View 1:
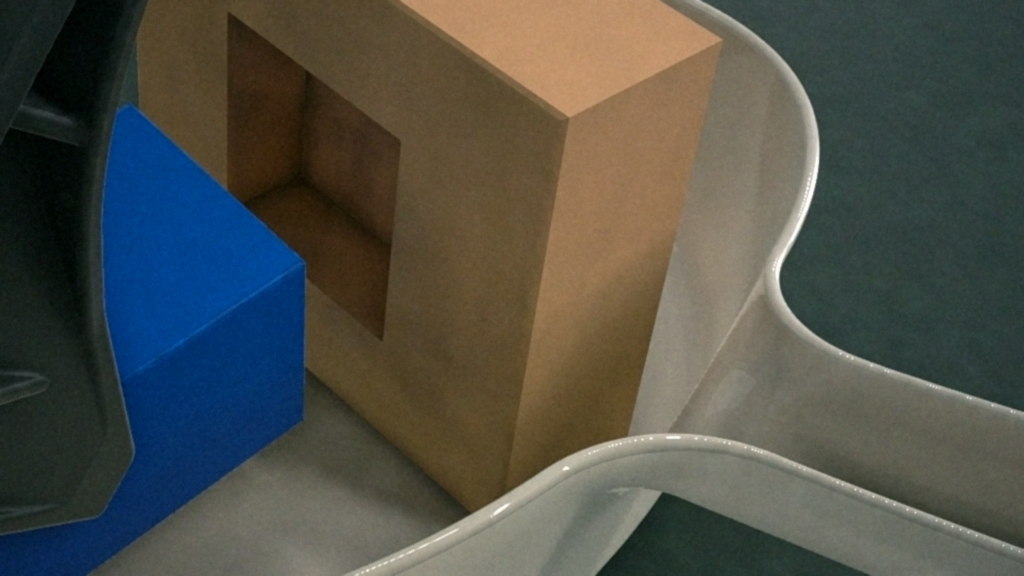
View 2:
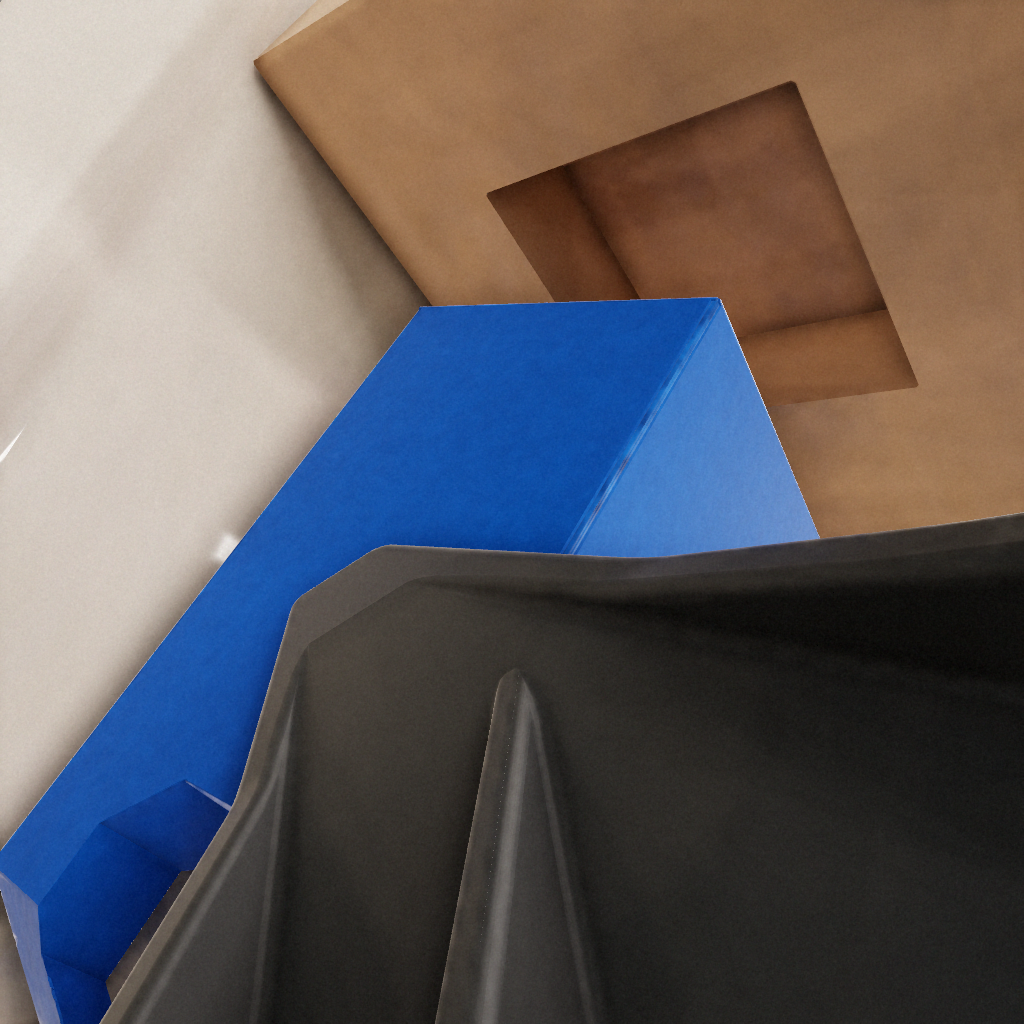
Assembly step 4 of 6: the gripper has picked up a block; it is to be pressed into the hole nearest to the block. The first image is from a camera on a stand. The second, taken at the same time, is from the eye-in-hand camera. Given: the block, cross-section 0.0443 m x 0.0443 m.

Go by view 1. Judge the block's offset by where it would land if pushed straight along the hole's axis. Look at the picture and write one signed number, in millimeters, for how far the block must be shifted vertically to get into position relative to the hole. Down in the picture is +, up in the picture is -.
-7 mm
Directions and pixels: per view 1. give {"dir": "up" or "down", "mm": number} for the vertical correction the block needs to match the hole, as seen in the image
{"dir": "up", "mm": 7}
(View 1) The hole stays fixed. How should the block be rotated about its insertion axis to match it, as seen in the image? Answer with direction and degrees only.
counterclockwise 6 degrees
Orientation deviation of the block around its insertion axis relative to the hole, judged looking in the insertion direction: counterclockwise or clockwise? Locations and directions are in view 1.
clockwise
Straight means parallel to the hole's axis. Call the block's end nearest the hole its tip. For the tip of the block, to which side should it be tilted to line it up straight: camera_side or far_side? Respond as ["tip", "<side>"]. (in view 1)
["tip", "far_side"]
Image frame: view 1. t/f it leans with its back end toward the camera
false
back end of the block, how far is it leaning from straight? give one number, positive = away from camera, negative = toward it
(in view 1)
+5°
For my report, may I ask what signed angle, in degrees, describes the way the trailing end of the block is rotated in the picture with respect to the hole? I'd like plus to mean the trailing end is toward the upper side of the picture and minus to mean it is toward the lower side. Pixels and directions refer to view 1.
-6°
